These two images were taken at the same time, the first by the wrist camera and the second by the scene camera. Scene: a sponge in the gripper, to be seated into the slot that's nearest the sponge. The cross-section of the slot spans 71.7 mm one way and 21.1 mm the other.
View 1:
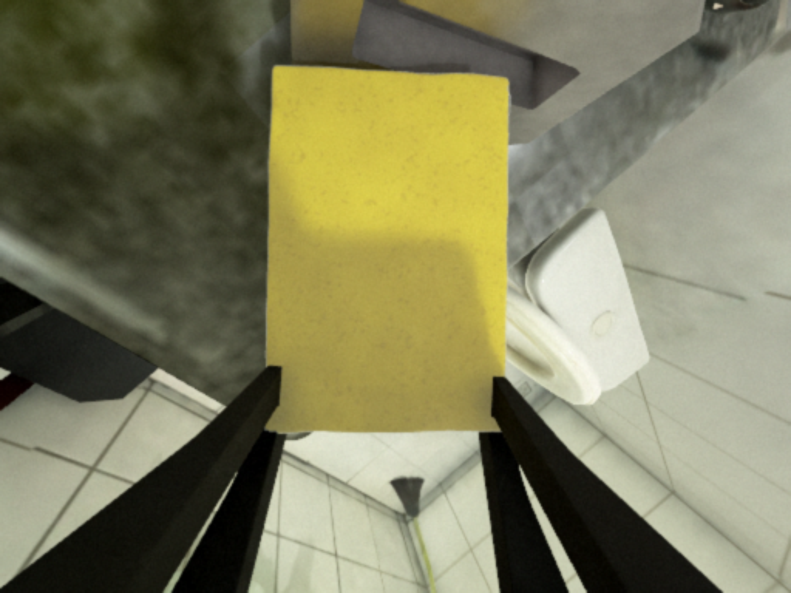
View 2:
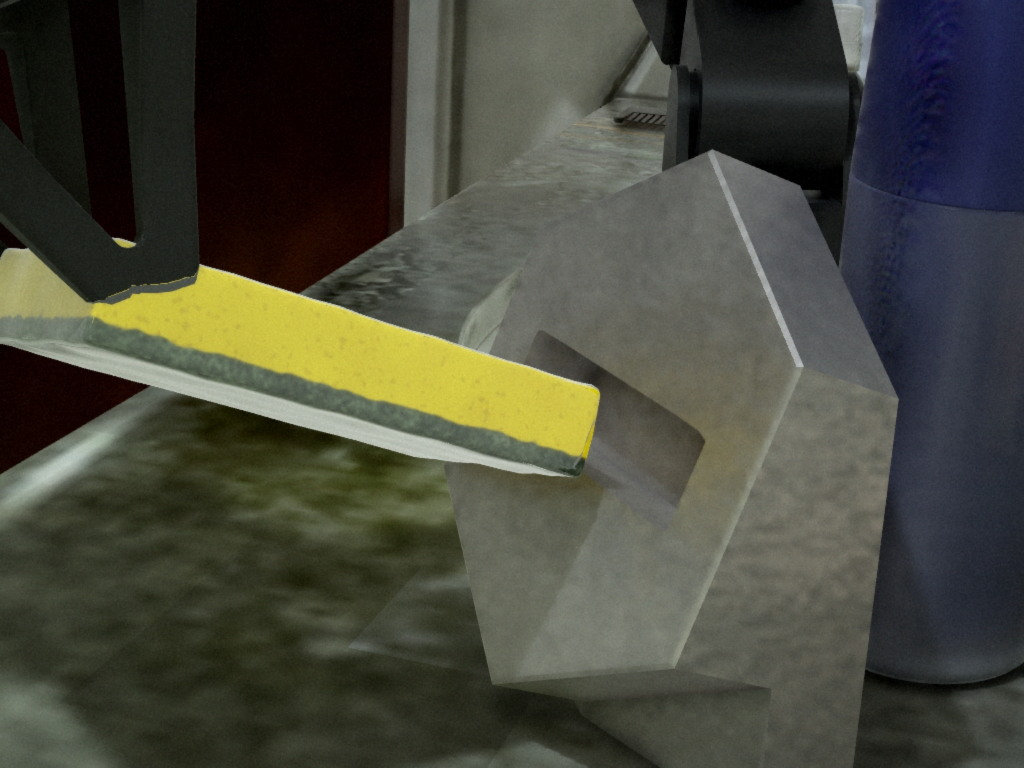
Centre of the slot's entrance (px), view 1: (469, 64)
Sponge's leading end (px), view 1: (391, 90)
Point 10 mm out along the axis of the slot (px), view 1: (469, 96)
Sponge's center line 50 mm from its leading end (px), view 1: (389, 244)
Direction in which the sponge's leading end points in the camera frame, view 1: [0.02, -1.00, 0.01]
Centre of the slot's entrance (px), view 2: (597, 423)
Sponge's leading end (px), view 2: (506, 426)
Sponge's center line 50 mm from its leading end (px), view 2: (304, 368)
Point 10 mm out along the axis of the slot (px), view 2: (558, 411)
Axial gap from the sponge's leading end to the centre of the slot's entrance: 6.7 mm
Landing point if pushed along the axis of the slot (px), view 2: (530, 433)
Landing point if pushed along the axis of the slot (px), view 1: (392, 69)

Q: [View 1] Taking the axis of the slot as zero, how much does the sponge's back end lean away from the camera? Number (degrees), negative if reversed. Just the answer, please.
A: -0.2

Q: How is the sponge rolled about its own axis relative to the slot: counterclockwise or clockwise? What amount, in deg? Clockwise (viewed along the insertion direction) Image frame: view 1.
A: Counterclockwise, 17.1 degrees

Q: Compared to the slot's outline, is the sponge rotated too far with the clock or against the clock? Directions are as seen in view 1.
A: against

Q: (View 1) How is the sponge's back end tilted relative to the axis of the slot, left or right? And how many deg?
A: 0.0 degrees

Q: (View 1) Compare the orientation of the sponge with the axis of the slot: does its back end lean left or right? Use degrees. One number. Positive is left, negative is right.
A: 0.0

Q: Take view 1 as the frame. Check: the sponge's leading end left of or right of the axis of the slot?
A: Left

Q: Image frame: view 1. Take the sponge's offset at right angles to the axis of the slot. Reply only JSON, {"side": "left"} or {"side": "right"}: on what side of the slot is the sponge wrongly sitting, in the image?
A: {"side": "left"}
